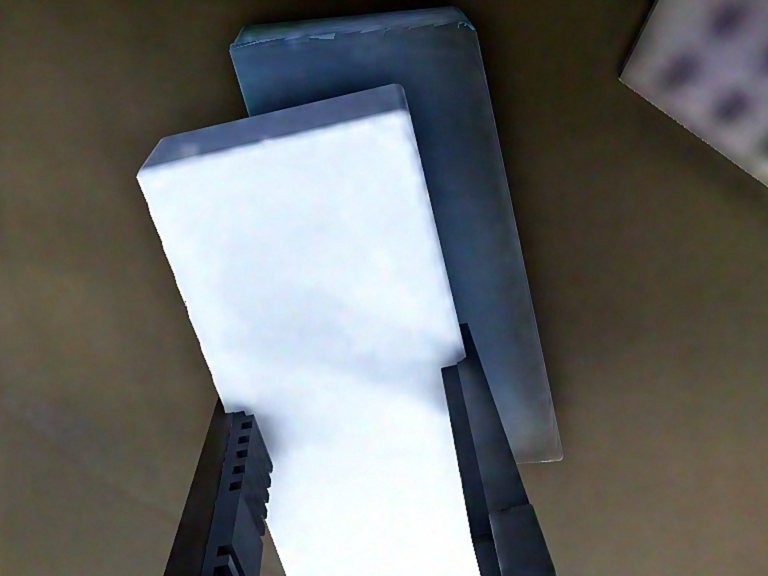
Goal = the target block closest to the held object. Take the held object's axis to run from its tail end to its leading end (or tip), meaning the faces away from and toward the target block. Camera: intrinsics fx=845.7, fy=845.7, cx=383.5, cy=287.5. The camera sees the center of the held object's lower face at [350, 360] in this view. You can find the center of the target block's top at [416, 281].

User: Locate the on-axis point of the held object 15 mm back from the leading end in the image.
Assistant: [350, 401]

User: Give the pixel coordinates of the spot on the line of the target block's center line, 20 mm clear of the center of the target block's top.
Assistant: [424, 329]

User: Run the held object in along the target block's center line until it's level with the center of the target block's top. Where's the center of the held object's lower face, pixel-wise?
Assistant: [349, 327]

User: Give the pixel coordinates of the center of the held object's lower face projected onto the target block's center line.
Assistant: [421, 311]

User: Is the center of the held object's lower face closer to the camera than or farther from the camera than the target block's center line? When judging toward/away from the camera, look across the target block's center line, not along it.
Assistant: farther

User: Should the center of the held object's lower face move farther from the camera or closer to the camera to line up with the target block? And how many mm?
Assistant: closer, 10 mm

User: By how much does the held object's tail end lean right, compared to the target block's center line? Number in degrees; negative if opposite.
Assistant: 0

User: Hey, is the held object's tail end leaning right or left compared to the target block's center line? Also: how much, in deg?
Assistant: 0 deg

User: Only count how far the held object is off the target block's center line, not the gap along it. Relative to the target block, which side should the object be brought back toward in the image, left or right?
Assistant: Right

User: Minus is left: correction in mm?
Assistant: 15 mm

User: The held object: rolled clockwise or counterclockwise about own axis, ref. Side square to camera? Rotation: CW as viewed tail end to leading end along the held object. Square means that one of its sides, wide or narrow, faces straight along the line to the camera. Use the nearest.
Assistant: counterclockwise

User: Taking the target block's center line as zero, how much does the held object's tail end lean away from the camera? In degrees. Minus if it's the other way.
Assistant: -1

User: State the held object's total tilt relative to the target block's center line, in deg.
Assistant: 1 deg
